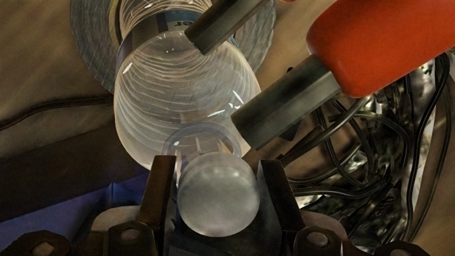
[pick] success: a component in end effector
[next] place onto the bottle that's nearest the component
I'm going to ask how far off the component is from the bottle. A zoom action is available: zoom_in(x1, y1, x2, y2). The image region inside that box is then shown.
zoom_in(130, 116, 270, 256)
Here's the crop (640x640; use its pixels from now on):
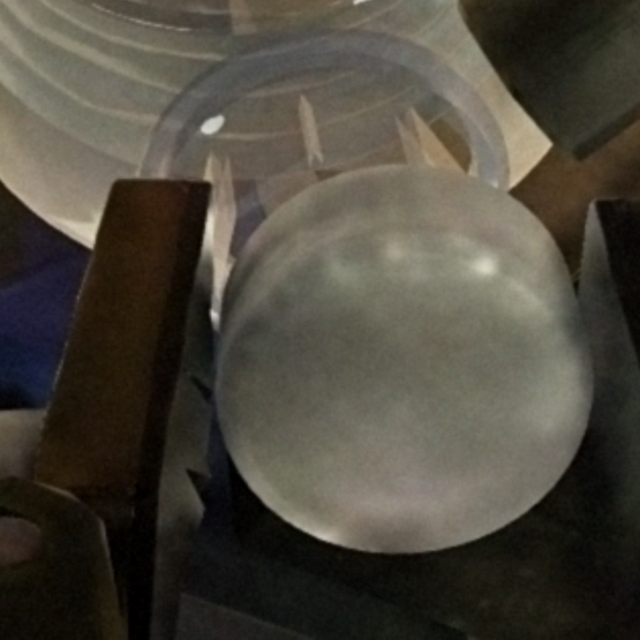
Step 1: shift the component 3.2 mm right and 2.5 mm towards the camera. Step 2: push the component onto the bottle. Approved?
No. That move goes the wrong way. Tilt the component's back end 5.6° right and 7.1° away from the camera, pivoting on its leading end. Shift the component 3.2 mm left and 2.5 mm towards the camera. Then push it straight on.
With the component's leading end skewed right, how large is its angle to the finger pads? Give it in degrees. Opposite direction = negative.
-0.6
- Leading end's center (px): x=398, y=323
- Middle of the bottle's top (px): x=341, y=268
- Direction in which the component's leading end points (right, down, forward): [-0.05, -0.44, 0.90]
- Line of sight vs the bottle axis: 38.4°
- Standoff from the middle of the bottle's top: 4.8 mm
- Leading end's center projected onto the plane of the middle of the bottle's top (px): x=389, y=283
